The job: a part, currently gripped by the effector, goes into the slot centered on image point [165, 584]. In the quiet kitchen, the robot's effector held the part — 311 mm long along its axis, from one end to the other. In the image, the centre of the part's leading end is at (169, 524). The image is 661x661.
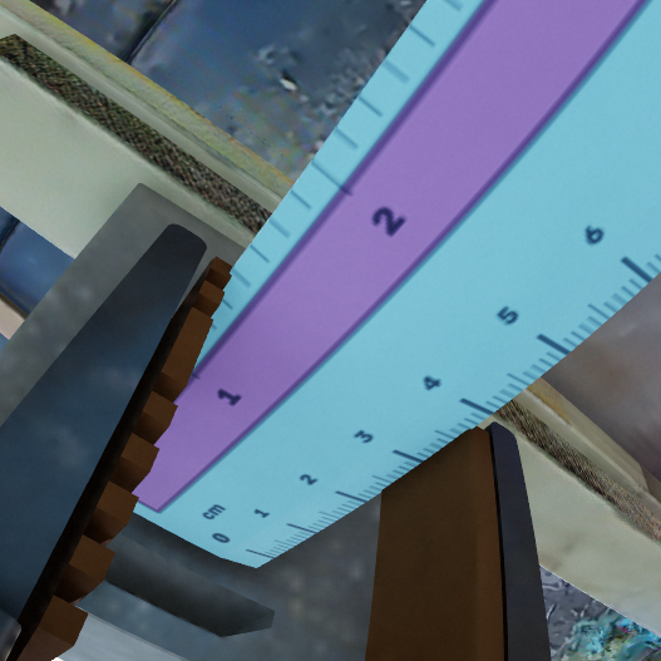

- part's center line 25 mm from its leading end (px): (264, 446)
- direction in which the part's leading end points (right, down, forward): [-0.44, 0.65, 0.62]
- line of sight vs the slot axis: 32.9 degrees
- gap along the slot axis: 3.4 mm
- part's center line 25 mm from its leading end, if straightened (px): (267, 432)
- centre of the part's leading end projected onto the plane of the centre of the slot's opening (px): (158, 534)
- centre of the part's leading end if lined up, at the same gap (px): (176, 575)
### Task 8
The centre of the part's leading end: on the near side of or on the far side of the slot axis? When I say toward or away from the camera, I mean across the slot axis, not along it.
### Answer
far side
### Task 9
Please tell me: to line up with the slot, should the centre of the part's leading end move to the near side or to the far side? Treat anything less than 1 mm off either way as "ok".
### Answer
near side
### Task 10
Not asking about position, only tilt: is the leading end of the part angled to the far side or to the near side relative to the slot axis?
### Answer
far side
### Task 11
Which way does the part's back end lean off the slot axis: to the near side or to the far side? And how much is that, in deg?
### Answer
near side, 4.3 degrees
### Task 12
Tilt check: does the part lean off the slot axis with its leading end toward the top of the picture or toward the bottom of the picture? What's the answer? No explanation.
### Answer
up
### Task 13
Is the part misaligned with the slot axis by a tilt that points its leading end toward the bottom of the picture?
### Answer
no
